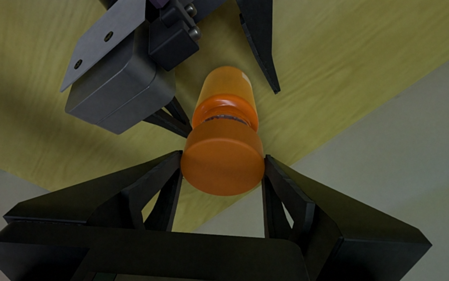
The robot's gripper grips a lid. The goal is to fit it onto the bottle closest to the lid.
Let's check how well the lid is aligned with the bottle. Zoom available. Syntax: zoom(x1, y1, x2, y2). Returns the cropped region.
zoom(160, 110, 280, 230)
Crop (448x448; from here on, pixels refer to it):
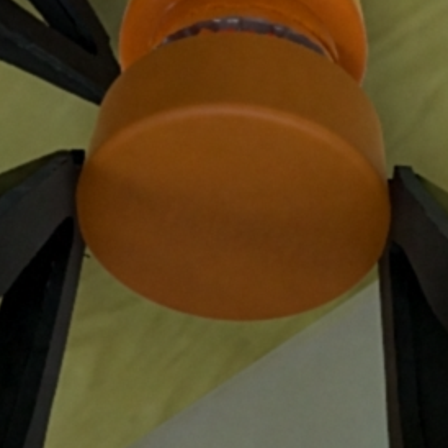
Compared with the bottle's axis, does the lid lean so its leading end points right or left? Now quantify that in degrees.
Right, 1 deg
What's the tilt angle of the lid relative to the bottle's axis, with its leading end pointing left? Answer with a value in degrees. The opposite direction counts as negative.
-1
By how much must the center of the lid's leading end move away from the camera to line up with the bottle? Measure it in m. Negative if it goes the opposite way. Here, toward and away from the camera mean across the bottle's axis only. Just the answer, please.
-0.0002
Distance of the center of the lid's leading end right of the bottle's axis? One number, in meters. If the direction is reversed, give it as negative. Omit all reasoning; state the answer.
+0.0004
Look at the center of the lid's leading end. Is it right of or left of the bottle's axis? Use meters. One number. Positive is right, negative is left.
+0.0004
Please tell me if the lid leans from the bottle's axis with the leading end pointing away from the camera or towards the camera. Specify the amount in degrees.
Towards, 5 deg
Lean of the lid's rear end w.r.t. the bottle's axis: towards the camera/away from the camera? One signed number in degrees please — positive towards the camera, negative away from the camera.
-5
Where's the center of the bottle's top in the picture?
[238, 115]
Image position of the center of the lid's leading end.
[238, 150]
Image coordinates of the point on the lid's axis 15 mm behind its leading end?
[232, 214]
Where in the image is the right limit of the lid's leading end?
[380, 161]
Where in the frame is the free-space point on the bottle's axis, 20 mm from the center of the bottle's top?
[233, 185]
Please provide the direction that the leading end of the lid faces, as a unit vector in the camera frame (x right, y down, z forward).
[0.06, -0.64, 0.77]
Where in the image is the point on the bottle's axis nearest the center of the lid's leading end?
[235, 149]
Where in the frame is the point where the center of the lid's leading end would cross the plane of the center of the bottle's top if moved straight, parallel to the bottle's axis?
[240, 116]
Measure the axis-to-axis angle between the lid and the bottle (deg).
5 deg
